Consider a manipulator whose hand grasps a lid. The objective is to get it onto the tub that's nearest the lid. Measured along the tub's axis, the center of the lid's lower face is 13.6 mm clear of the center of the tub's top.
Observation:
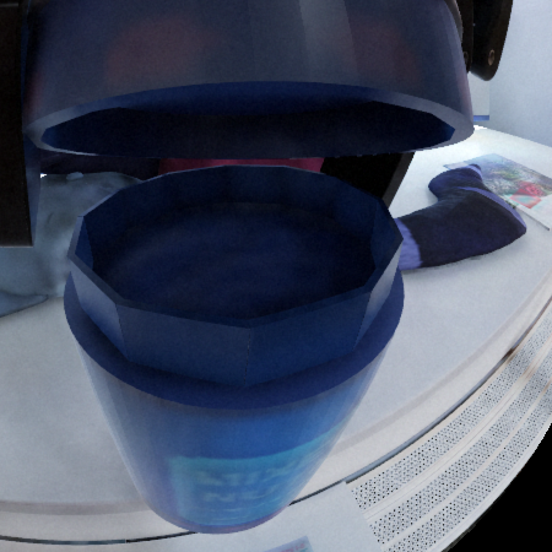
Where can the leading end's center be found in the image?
[247, 145]
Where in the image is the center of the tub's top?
[235, 208]
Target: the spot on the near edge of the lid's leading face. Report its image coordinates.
[263, 81]
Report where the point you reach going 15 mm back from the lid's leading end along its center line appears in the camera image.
[243, 62]
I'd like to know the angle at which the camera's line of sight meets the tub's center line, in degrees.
67°
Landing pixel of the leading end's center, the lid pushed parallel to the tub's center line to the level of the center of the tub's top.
[250, 217]
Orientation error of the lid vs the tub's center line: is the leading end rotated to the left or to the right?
Left
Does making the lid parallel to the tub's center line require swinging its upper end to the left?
Yes
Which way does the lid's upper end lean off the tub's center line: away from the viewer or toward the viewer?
Away
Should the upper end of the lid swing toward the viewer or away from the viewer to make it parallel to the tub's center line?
Toward
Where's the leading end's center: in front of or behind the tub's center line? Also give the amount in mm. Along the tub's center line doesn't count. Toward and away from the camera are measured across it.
In front, 4.6 mm
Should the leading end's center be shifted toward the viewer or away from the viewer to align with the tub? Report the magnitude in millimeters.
Away, 4.6 mm
